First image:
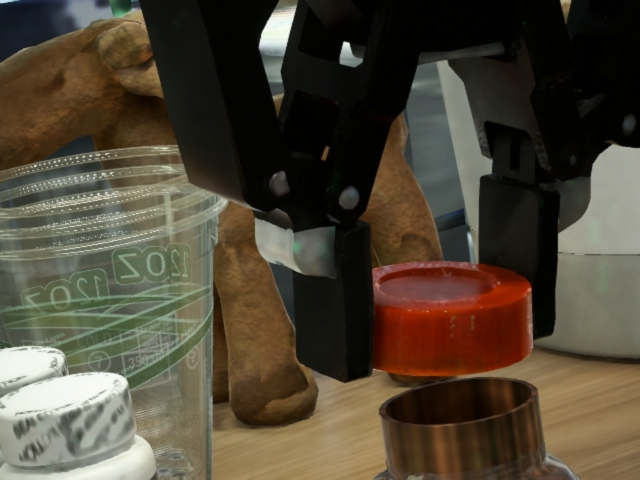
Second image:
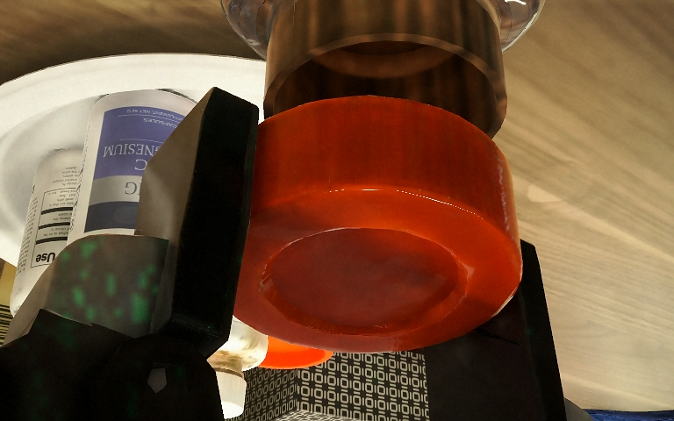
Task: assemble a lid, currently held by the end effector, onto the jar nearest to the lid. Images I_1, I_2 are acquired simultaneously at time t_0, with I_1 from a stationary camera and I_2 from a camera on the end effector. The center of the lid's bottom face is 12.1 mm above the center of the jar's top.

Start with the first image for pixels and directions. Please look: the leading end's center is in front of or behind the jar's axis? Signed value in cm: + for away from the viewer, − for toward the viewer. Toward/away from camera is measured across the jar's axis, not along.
0.43

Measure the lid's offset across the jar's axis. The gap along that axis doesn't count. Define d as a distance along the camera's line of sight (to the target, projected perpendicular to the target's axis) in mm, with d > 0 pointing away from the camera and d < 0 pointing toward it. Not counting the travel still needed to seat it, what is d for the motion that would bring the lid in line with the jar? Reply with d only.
-4.3

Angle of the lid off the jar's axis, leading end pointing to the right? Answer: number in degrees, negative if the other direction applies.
-6.9

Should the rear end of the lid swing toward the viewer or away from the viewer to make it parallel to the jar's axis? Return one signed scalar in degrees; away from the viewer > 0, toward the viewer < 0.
2.2

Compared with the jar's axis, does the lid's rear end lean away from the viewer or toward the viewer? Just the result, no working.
Toward

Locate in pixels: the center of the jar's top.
[458, 401]

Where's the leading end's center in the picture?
[437, 347]

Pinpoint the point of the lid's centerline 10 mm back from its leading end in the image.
[436, 306]

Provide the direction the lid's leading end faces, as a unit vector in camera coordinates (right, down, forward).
[0.02, 0.97, 0.25]

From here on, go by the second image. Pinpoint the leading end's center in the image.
[363, 198]

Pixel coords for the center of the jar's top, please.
[384, 116]

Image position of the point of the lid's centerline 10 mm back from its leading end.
[363, 254]

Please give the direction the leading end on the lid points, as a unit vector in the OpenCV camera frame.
[0.02, -0.80, 0.59]

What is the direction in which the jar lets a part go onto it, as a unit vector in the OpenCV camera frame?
[0.01, -0.87, 0.49]

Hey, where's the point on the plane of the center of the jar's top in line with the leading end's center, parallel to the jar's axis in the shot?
[363, 132]

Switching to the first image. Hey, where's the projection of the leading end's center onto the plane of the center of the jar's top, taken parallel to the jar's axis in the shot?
[444, 397]
